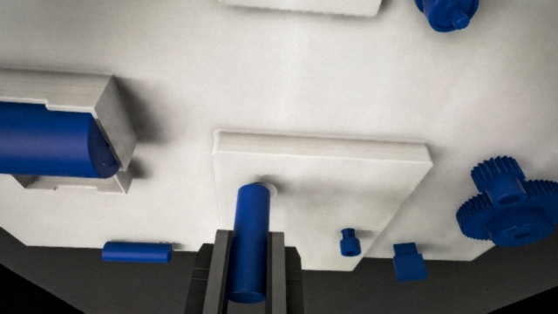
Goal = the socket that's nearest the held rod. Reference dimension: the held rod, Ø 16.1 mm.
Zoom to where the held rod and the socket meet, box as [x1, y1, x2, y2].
[180, 120, 370, 310]
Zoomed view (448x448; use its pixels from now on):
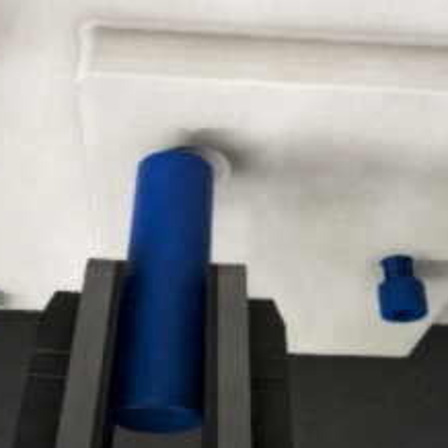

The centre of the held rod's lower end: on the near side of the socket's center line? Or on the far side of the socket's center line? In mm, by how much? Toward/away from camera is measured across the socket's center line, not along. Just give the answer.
Near side, 10.4 mm

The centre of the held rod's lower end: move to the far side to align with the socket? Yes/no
Yes

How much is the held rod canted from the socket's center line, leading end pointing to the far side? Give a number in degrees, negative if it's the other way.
0

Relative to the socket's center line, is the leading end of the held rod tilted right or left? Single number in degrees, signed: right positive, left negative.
1

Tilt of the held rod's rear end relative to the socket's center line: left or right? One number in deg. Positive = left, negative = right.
1
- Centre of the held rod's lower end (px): [175, 170]
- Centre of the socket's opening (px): [192, 167]
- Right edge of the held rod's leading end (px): [214, 172]
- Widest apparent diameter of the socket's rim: 74 px
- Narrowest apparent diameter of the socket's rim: 40 px
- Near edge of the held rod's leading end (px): [176, 148]
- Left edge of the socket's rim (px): [154, 165]
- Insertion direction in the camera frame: [0.00, -0.78, 0.63]
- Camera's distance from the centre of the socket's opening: 16.8 cm
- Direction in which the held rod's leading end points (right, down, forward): [0.02, -0.78, 0.63]

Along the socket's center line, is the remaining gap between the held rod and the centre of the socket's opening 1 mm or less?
No
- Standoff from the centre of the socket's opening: 7.6 mm
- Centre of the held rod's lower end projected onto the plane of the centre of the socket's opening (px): [177, 140]
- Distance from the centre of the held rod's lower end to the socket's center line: 11.0 mm
